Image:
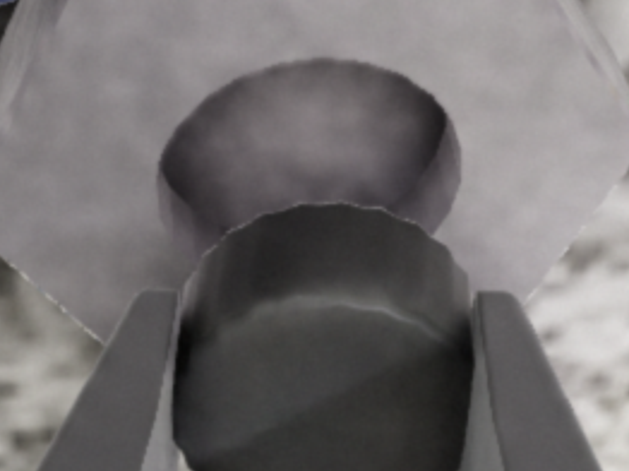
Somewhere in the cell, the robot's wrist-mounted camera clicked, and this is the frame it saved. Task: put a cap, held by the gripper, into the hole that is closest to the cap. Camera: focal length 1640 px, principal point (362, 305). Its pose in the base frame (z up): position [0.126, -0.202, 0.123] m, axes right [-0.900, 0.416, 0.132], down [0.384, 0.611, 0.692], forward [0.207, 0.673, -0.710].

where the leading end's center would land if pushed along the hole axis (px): (312, 224)

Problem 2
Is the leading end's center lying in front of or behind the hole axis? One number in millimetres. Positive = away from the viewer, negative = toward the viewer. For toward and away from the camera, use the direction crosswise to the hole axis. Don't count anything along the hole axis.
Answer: +5

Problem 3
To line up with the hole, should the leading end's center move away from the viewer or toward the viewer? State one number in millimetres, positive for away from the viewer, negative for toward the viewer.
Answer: -5

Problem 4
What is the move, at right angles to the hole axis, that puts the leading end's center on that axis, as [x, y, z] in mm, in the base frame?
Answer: [-1.9, -4.3, 0.0]
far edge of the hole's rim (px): (328, 293)
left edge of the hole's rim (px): (156, 209)
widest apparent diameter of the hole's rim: 310 px
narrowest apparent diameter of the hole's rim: 233 px

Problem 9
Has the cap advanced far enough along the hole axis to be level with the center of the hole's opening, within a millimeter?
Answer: no
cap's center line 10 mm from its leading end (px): (326, 396)
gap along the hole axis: 12 mm

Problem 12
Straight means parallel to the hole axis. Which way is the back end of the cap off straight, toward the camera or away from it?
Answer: Toward the camera, by 6.7°.

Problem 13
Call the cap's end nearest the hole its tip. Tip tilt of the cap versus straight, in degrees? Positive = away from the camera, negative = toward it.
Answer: +6.7°
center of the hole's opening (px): (310, 183)
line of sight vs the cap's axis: 38.9°
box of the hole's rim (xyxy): [154, 57, 461, 294]
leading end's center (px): (328, 317)
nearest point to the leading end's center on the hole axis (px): (326, 276)

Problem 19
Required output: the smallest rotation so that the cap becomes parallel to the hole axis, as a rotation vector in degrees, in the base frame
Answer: [-8, -4, 0]

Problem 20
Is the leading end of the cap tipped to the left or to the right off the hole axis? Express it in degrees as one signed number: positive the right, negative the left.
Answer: +6.9

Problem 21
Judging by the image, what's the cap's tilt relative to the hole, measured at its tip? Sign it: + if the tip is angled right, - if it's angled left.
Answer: 6.9°
